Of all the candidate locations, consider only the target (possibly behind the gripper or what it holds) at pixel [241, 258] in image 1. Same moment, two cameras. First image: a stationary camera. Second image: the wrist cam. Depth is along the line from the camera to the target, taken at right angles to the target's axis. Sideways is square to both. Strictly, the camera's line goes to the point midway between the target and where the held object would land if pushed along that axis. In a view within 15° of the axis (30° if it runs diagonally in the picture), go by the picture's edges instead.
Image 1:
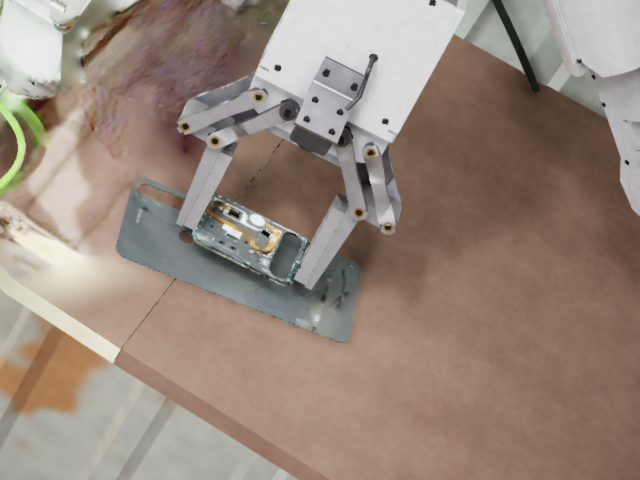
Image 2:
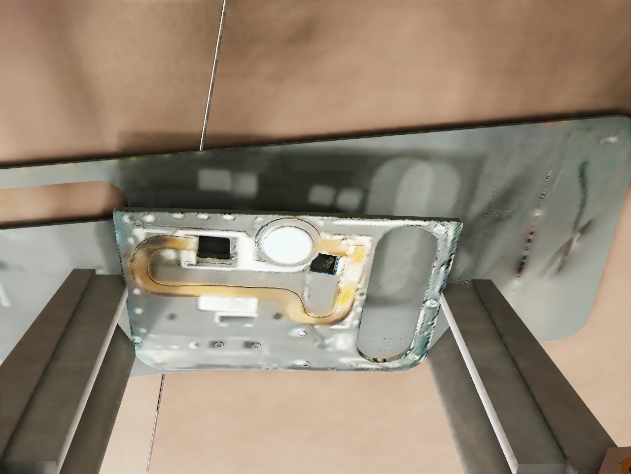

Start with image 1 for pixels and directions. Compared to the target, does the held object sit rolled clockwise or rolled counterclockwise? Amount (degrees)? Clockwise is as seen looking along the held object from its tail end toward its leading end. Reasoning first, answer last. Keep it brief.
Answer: Across its leading end, its midline runs from (199, 215) to (300, 265)
Matched to the target, that would run from (197, 220) to (301, 260)
So it's rolled about 8° clockwise
Answer: Clockwise, 8 degrees
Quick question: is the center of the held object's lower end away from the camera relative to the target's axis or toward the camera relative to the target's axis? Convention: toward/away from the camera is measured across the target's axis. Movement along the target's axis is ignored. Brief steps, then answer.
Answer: Image 1: leading end at (249, 240), target at (241, 258)
Image 2: leading end at (286, 296), target at (288, 269)
Let g be the gap along the axis, d the offset away from image 1's camera, and s the offset to the right in image 1
s ≈ -1.4 mm
In image 1 it looks 12.2 mm out along the axis: 0.71 g + 0.7 d = 12.2
In image 2 it looks 5.8 mm out along the axis: 0.7 g - 0.71 d + 0.13 s = 5.8
Solving: g = 12.9 mm, d = 4.3 mm
Answer: Away
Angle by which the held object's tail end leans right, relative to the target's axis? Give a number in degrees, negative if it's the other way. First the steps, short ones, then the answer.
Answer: Leading end at (249, 240)
10 mm back along its center line: (255, 230)
If it were straight, that would be at (256, 230)
The difference has a component of 0.3 px left
At about 1.65 px/mm, that's 0.3 / 1.65 = 0.2 mm
Its tail end leans asin(0.2 / 10) = 1° that way, so its leading end points right
Answer: -1
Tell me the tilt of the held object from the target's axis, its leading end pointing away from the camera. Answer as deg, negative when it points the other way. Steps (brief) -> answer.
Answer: Leading end at (249, 240)
10 mm back along its center line: (255, 230)
If it were straight, that would be at (256, 230)
The difference has a component of 0.2 px away from the camera
At about 1.14 px/mm, that's 0.2 / 1.14 = 0.2 mm
Its tail end leans asin(0.2 / 10) = 1° that way, so its leading end points toward the camera
Answer: -1
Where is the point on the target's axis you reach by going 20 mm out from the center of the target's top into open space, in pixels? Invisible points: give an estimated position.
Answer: (253, 238)
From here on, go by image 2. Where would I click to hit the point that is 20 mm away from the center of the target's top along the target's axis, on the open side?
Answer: (290, 334)
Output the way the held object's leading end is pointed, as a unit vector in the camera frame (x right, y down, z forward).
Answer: [-0.04, -0.64, 0.77]
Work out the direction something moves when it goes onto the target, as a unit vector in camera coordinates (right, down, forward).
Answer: [-0.06, -0.66, 0.75]
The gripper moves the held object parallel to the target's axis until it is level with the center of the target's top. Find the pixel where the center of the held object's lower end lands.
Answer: (285, 256)
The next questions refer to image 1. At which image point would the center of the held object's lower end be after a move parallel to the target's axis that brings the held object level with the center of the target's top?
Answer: (241, 253)
